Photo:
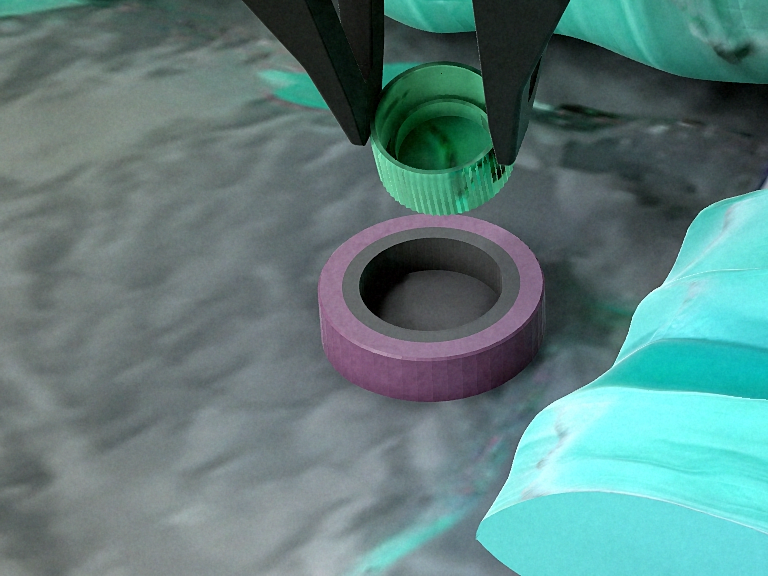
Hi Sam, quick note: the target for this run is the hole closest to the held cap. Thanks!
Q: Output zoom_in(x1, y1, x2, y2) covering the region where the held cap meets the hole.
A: zoom_in(290, 0, 700, 410)
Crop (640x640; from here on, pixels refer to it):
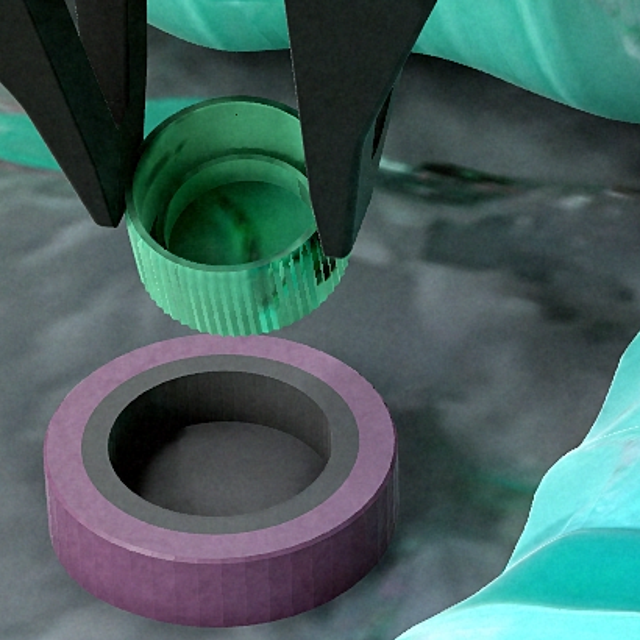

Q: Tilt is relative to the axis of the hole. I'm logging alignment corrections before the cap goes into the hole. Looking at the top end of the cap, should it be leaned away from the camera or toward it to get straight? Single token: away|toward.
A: away

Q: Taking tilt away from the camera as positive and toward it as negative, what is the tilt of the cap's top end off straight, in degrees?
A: -18°

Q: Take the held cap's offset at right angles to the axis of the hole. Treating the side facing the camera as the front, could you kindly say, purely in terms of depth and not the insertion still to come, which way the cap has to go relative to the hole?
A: Toward the back

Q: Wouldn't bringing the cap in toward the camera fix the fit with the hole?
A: No

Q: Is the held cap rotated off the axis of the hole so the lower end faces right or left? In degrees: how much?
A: right, 6 deg

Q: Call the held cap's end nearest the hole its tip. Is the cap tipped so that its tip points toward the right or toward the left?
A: Its tip points toward the right.

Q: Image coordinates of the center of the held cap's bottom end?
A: (244, 249)

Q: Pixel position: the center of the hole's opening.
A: (220, 442)

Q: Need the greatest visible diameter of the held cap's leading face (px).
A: 217 px

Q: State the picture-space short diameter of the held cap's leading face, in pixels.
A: 178 px

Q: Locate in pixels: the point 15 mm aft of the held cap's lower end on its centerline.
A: (232, 190)

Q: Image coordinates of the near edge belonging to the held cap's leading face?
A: (252, 340)

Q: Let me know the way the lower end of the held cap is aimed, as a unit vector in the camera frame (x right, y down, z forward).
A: [0.14, 0.52, 0.84]

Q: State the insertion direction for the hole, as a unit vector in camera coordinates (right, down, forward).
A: [0.05, 0.76, 0.65]

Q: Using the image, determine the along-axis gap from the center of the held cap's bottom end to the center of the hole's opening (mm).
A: 37.5 mm

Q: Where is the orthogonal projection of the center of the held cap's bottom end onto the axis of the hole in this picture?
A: (211, 245)

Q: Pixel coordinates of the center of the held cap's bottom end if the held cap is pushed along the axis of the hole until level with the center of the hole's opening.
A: (252, 446)
